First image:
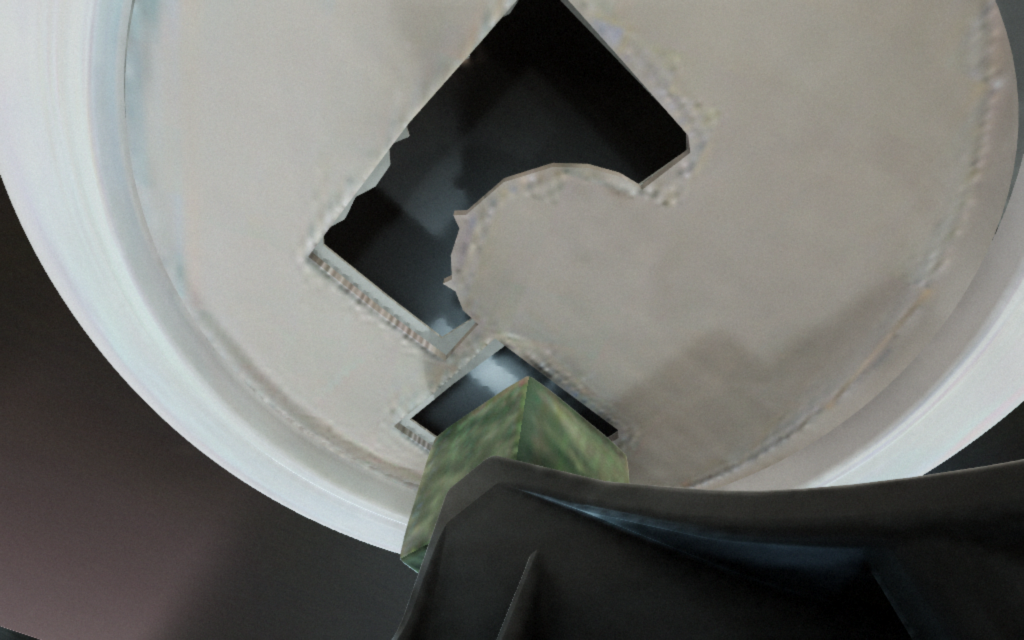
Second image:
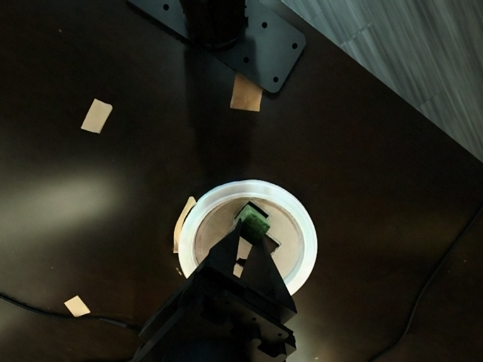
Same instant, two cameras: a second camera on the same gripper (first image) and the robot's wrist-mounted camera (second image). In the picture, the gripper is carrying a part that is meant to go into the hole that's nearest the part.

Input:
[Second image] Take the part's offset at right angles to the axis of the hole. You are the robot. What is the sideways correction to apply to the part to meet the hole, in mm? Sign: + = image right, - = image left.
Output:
+5 mm
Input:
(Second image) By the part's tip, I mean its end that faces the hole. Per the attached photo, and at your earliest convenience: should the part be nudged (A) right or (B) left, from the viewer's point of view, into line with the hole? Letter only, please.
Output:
A
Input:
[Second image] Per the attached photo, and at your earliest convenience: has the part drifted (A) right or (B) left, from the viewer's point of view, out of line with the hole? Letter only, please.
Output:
B
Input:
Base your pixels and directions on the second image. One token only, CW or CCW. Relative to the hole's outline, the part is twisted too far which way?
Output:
CW
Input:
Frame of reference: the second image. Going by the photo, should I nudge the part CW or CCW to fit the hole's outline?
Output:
Nudge it 2° CCW.
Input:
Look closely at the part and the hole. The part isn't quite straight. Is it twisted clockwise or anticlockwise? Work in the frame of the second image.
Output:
clockwise
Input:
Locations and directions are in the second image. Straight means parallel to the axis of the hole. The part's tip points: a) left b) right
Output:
a
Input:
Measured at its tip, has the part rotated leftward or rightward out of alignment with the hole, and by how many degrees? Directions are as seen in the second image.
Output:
Leftward, 4°
